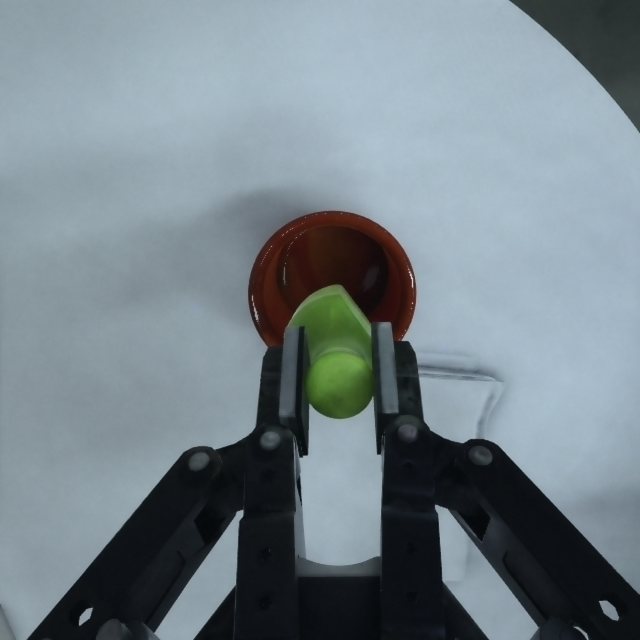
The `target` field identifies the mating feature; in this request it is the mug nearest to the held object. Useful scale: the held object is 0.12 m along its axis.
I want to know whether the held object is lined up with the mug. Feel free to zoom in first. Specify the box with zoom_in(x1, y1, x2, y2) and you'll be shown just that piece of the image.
zoom_in(180, 140, 460, 420)
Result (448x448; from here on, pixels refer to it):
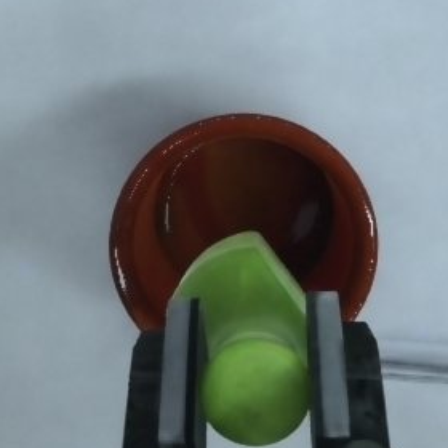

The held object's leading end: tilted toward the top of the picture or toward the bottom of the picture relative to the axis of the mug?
Down

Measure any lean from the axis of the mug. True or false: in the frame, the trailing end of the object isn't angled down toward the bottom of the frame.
True

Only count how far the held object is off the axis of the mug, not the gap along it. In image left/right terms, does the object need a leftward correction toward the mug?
Yes

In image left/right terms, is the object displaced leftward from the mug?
No

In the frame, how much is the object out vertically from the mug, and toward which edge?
8.5 mm, toward the bottom edge

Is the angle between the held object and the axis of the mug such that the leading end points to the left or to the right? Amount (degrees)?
Right, 1°

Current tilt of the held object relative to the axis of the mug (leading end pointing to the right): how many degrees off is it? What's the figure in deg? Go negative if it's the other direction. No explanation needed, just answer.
1

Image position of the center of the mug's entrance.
(242, 252)

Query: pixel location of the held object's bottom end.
(253, 280)

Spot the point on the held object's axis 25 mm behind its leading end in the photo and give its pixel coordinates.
(253, 295)

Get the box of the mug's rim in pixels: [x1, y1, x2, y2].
[120, 126, 366, 368]

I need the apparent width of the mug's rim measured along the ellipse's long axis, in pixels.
246 px

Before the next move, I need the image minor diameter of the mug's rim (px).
239 px

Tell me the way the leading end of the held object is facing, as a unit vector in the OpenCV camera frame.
[0.04, -0.18, 0.98]

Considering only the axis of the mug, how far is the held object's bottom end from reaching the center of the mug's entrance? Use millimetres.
Can't tell exactly when looking along the axis: about 0 to 12 mm. A side view would settle it.

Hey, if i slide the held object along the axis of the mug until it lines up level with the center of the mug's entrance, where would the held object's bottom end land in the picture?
(253, 276)

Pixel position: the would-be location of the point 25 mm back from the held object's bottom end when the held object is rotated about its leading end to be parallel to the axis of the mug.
(254, 301)

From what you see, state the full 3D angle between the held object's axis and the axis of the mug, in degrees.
4°
